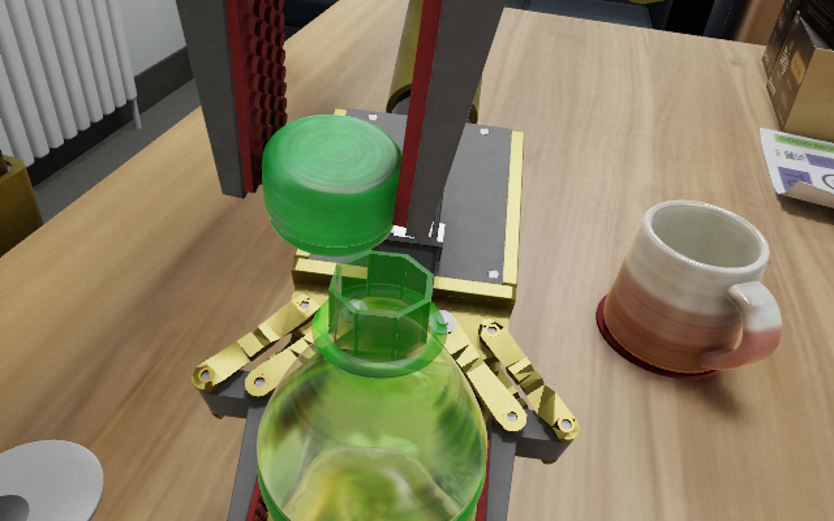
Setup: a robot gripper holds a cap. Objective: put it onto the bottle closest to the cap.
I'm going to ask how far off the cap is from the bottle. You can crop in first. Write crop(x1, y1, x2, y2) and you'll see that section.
crop(130, 40, 510, 420)
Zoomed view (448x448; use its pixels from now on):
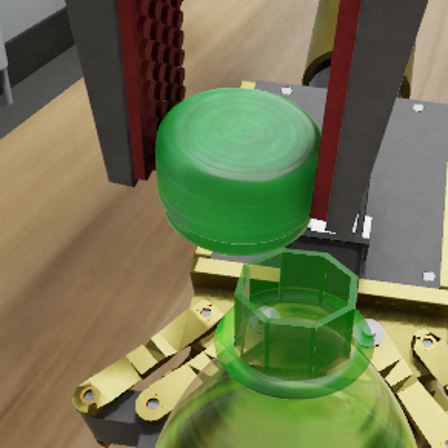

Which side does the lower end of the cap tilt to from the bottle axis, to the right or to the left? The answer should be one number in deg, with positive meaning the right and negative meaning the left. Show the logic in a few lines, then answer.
Lower end at [238, 202]
10 mm back along its center line: [241, 162]
If it were straight, that would be at [238, 156]
The difference has a component of 3.1 px to the right
At about 5.59 px/mm, that's 3.1 / 5.59 = 0.6 mm
Its top leans asin(0.6 / 10) = 3° that way, so its lower end points to the left
Answer: -3

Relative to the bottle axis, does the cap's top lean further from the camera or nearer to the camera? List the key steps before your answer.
Lower end at [238, 202]
10 mm back along its center line: [241, 162]
If it were straight, that would be at [238, 156]
The difference has a component of 4.7 px nearer to the camera
At about 2.82 px/mm, that's 4.7 / 2.82 = 1.7 mm
Its top leans asin(1.7 / 10) = 10° that way, so its lower end points further from the camera
Answer: nearer

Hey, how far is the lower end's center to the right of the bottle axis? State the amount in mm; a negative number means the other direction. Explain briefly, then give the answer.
Lower end at [238, 202], bottle at [297, 285]
Gap along the axis ≈ 13.0 mm
Pushed straight on, it lands at [239, 257]
Its miss has a component of 59.2 px to the left
Scale that way ≈ 5.14 px/mm
Offset = 59.2 / 5.14 = 11.5 mm
Answer: -11.5

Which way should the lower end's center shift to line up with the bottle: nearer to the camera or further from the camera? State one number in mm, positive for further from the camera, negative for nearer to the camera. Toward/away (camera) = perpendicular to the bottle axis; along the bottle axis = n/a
-8.5

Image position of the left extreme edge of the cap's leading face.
[163, 197]

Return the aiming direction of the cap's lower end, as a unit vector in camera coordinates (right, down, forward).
[-0.14, 0.68, 0.72]

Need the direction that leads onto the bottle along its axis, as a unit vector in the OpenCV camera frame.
[-0.07, 0.79, 0.61]

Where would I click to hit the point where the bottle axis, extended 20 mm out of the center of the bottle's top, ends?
[302, 198]

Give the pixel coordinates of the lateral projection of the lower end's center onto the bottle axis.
[300, 230]

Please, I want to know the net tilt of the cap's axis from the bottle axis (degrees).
10°
